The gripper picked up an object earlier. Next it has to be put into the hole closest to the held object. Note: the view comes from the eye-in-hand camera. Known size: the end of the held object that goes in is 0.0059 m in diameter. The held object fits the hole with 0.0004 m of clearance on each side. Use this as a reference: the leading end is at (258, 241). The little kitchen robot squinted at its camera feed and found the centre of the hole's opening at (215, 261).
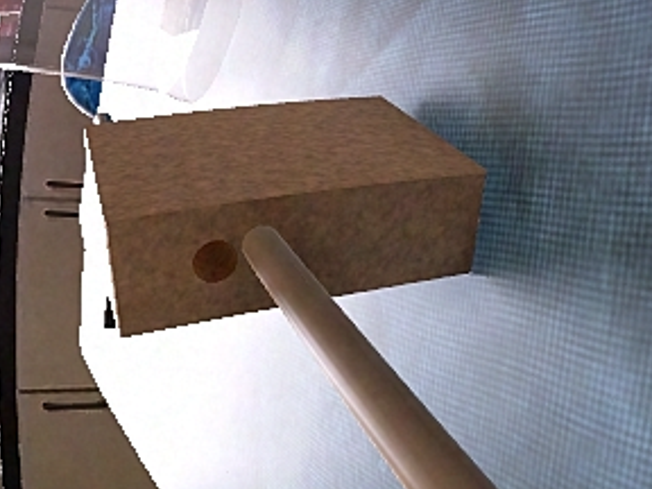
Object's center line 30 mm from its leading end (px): (359, 375)
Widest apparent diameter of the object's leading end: 39 px
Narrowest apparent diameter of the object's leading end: 32 px
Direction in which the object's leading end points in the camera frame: [-0.55, -0.55, 0.63]
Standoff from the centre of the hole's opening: 6.6 mm
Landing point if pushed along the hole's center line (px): (245, 220)
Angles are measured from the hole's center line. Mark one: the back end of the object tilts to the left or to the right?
right
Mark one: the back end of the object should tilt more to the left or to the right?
left
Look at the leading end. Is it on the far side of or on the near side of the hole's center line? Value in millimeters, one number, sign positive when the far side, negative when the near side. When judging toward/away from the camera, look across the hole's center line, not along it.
-3.3
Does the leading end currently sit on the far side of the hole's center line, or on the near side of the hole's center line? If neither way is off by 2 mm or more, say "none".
Near side
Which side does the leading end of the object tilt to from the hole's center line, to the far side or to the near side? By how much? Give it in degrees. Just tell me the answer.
Near side, 2°
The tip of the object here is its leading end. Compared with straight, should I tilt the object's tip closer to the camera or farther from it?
Farther from the camera.
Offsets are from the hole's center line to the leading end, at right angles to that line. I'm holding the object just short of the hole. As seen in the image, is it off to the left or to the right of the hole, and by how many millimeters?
To the right, 6.5 mm
